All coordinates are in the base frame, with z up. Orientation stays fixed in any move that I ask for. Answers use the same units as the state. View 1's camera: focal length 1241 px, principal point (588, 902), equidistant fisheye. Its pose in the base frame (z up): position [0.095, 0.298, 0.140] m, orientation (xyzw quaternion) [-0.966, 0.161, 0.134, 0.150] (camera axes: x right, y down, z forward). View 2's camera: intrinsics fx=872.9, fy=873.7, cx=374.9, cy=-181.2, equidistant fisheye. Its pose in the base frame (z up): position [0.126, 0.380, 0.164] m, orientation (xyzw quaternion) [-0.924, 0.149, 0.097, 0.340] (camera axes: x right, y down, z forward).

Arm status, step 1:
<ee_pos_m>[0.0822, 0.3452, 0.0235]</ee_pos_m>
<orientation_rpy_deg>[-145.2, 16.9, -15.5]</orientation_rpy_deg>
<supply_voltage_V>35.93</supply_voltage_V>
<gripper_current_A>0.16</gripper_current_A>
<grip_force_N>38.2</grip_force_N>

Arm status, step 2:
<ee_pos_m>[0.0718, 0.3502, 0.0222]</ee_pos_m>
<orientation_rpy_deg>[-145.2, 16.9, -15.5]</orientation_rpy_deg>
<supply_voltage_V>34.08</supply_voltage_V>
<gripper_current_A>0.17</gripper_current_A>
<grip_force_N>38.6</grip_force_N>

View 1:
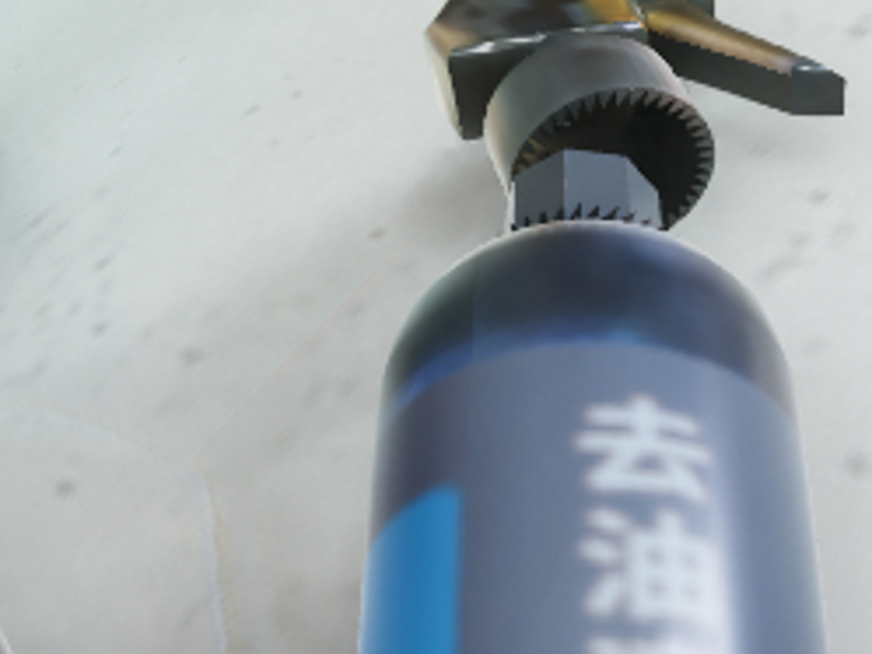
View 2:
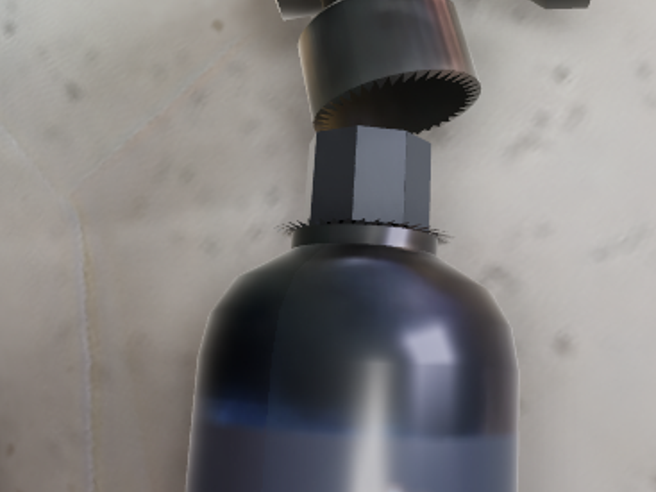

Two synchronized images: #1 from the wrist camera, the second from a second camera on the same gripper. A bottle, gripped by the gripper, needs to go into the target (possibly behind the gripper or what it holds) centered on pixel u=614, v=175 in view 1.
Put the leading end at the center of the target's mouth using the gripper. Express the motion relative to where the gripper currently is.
[0.0059, 0.0050, -0.0015]

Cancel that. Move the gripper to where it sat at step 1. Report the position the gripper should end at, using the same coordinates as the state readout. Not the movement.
[0.0822, 0.3452, 0.0235]
